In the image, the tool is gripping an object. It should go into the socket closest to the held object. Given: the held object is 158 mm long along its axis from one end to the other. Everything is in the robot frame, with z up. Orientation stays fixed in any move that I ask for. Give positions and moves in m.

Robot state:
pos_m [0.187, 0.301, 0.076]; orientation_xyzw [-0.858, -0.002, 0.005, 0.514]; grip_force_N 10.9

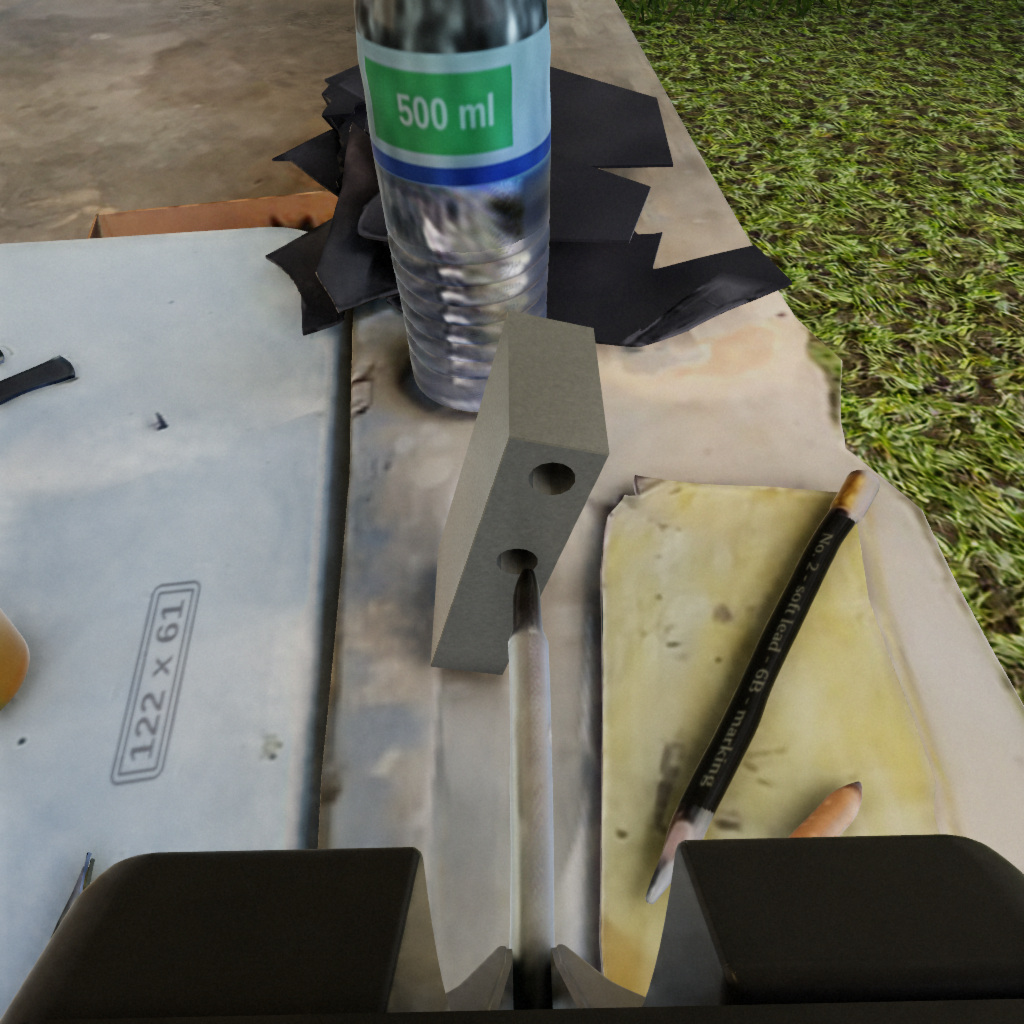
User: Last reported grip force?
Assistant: 10.9 N
